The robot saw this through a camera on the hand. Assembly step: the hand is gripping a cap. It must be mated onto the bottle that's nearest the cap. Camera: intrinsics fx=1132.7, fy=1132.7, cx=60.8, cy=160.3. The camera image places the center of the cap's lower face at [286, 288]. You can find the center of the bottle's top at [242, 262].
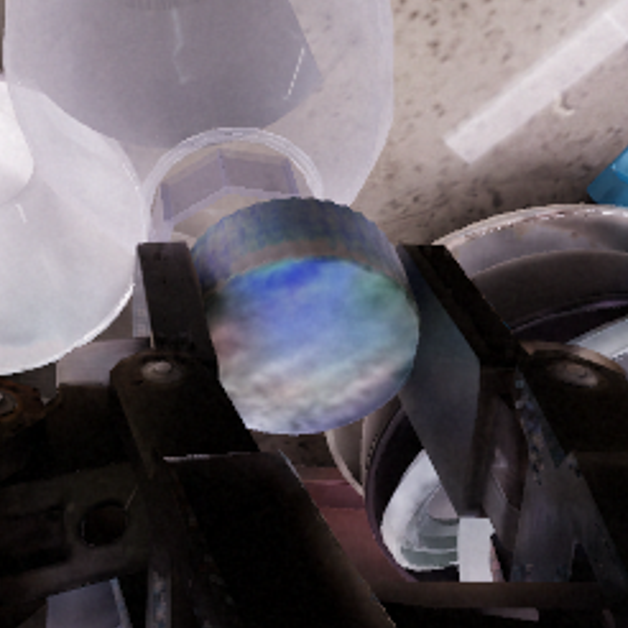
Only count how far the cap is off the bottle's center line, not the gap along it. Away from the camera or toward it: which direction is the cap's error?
Away from the camera.
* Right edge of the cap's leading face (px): [400, 264]
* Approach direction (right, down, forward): [0.01, -0.51, 0.86]
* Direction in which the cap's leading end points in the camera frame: [0.01, -0.52, 0.85]
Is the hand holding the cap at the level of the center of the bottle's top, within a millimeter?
No
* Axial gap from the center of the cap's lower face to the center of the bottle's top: 3.6 mm
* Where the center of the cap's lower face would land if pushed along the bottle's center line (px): [282, 273]
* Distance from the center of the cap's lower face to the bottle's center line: 6.5 mm
